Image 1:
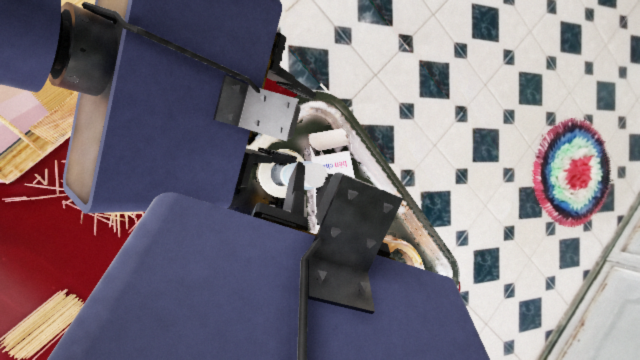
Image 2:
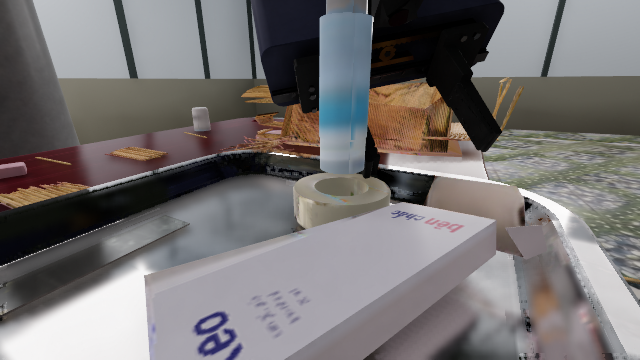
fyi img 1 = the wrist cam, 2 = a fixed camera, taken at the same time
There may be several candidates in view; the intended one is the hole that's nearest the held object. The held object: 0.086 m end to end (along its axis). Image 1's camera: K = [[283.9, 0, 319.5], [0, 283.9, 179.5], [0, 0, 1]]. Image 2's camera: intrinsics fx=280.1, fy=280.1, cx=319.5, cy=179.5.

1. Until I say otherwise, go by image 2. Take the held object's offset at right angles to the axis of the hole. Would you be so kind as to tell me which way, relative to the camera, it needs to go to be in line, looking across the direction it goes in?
Away from the camera
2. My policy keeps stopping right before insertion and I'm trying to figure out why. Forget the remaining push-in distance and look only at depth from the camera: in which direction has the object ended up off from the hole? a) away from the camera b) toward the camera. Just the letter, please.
b
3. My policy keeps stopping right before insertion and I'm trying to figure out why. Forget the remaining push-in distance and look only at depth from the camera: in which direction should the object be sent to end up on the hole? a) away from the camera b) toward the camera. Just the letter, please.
a
